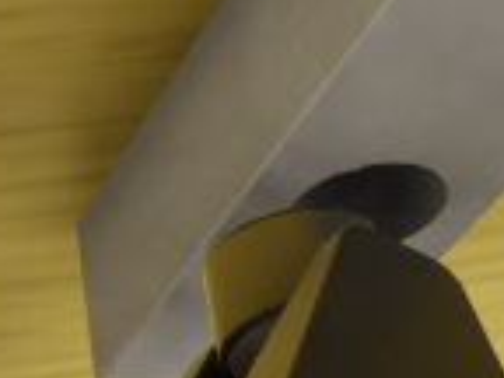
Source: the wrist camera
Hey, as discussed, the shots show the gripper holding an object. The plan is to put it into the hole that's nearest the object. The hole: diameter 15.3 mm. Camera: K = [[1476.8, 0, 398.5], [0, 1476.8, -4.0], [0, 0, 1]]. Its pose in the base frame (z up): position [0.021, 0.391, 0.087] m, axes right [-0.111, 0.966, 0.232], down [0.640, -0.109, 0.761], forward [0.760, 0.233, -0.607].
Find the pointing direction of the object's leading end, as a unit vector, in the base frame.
[0.00, -0.01, -1.00]
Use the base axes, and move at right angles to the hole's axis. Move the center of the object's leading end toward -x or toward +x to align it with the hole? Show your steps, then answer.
Move to the right ≈ 7.2 mm, along [-0.19, 0.98, 0.00]
Move away from the viewer ≈ 10.6 mm, along [0.98, 0.19, 0.00]
x: 7.2 × -0.19 + 10.6 × 0.98 = 9.0 mm
=> +x
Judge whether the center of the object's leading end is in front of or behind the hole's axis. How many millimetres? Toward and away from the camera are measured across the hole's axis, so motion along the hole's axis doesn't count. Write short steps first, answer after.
Leading end at (289, 251), hole at (366, 210)
Gap along the axis ≈ 8.1 mm
Pushed straight in, it lands at (272, 169)
Its miss has a component of 62.3 px toward the viewer
Scale that way ≈ 5.86 px/mm
Offset = 62.3 / 5.86 = 10.6 mm
=> 10.6 mm in front
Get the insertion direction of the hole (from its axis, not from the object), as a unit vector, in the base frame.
[0.00, 0.00, -1.00]
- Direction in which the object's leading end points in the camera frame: [-0.24, -0.76, 0.61]
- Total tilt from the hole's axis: 1 degree
